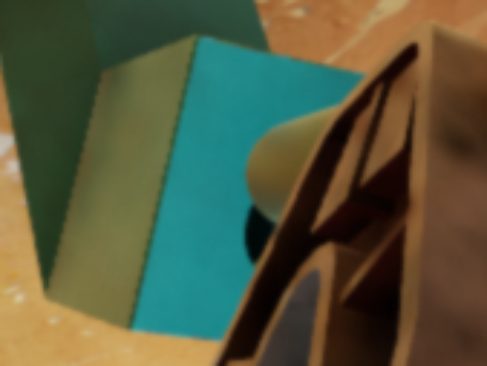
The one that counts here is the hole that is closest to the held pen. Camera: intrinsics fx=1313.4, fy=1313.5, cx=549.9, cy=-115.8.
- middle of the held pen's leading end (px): x=291, y=174
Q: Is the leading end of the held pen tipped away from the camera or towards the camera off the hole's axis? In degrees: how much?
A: 1° towards
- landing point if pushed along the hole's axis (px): x=243, y=176
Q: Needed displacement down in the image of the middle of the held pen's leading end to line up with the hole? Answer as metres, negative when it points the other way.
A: 0.0054
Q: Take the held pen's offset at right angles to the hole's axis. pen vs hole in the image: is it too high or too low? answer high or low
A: high
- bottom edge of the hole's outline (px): x=296, y=289
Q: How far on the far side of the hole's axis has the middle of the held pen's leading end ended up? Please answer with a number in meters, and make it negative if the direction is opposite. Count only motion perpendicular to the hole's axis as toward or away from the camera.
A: -0.0063
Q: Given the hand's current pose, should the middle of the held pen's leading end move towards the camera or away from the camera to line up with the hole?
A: away
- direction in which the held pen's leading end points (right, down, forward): [-0.51, 0.24, 0.83]
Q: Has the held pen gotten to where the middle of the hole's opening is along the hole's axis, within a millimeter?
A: no
